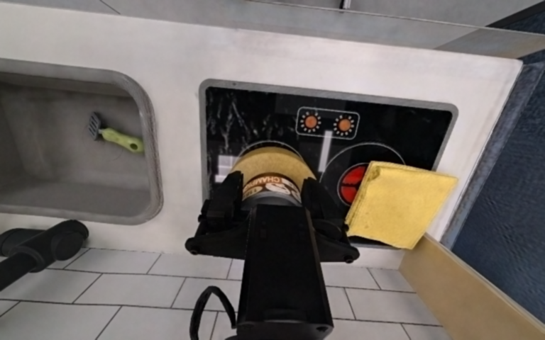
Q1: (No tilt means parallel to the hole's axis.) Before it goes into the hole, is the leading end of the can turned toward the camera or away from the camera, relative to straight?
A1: toward

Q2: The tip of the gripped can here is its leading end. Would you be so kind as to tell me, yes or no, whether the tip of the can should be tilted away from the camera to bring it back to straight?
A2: Yes

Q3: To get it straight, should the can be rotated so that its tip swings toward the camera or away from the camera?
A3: Away from the camera
